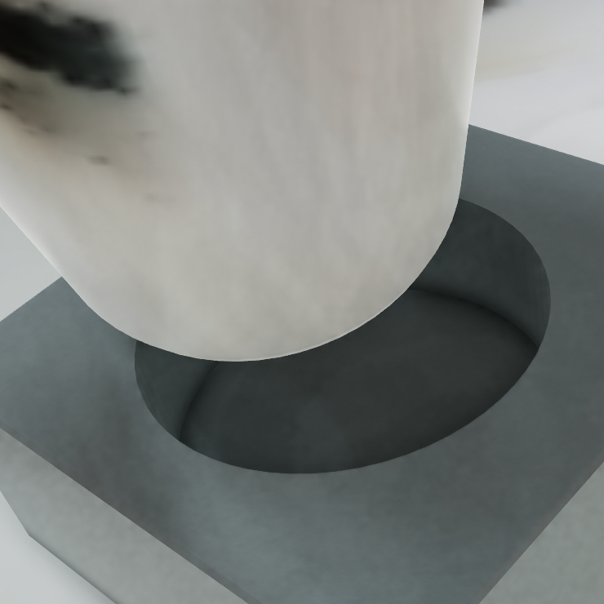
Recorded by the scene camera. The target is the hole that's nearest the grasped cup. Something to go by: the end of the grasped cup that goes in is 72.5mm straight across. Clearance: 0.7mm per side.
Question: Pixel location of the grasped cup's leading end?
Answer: (258, 196)
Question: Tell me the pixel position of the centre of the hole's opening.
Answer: (337, 313)
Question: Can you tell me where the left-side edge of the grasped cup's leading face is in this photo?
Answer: (70, 247)
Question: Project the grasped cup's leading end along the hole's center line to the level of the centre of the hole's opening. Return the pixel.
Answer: (288, 297)
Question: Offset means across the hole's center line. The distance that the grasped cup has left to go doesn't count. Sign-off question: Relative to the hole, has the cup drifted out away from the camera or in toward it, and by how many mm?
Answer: Out away from the camera, 8 mm
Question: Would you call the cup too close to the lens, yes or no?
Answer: No
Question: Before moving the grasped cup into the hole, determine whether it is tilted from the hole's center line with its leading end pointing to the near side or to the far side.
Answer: Far side
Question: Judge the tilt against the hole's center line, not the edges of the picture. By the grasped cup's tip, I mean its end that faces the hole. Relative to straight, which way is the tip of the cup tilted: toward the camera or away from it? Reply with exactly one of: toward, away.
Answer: away
